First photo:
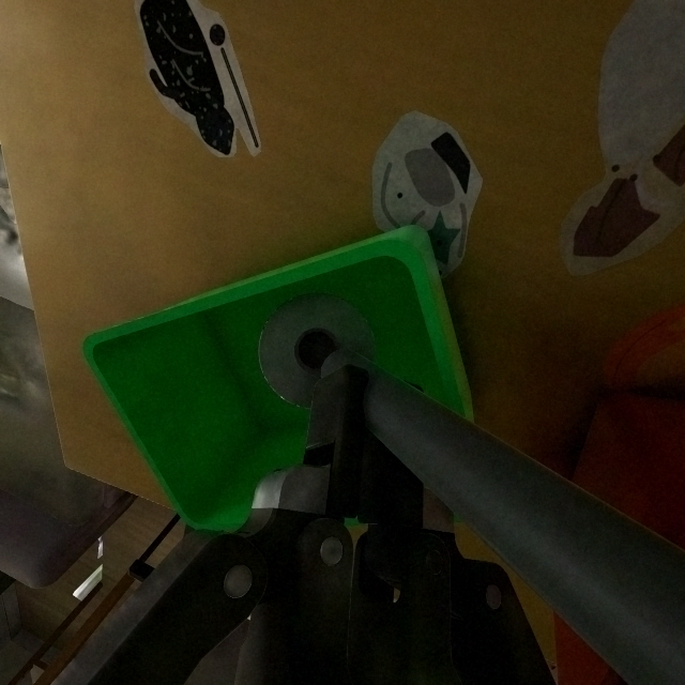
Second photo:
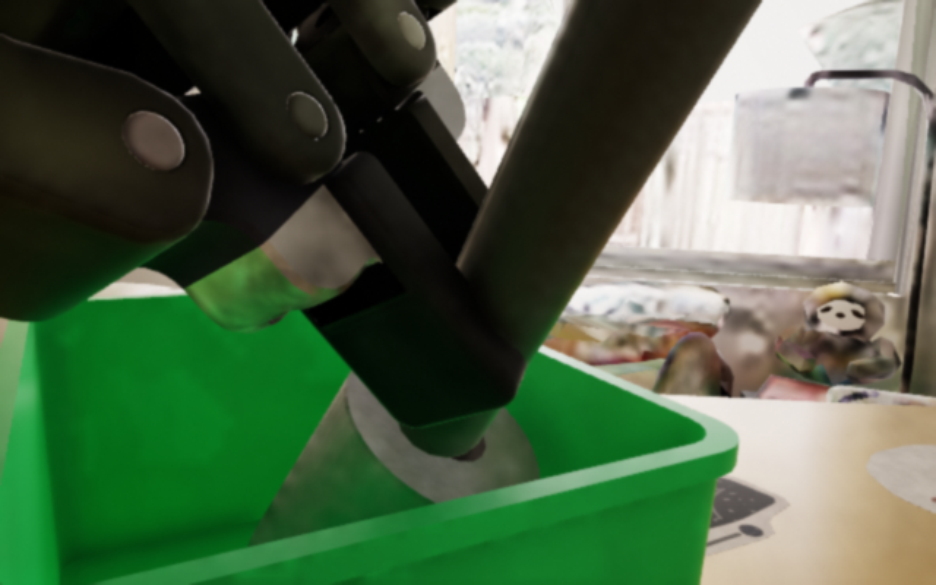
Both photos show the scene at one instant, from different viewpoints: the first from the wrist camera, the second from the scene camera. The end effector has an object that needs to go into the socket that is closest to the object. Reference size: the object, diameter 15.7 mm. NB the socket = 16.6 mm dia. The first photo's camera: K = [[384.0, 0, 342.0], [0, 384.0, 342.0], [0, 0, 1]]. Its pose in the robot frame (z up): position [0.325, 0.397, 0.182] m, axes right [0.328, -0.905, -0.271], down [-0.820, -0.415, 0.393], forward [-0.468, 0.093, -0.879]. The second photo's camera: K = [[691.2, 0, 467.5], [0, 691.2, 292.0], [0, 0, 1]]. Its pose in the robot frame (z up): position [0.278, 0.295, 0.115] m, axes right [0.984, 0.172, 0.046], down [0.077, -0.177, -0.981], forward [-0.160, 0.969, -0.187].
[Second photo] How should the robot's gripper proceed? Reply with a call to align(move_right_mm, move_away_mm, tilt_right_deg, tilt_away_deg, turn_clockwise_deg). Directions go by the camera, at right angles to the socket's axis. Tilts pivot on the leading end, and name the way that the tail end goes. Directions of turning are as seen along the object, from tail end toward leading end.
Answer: align(2.1, 10.1, 4, 22, 0)
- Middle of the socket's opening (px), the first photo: (317, 351)
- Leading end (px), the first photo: (341, 370)
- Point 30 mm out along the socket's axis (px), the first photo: (318, 352)
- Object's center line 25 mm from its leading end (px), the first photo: (373, 395)
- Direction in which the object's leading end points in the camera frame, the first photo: [-0.37, -0.22, 0.90]
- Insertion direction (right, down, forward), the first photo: [-0.07, 0.01, 1.00]
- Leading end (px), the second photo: (438, 420)
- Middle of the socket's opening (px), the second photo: (447, 427)
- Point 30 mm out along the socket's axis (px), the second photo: (533, 306)
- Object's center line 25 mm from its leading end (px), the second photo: (485, 332)
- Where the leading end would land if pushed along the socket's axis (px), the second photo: (419, 446)
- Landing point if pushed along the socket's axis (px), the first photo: (339, 369)
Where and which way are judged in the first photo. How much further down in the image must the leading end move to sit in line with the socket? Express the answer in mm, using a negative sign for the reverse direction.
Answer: -6.5
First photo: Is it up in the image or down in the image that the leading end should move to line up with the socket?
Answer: Up
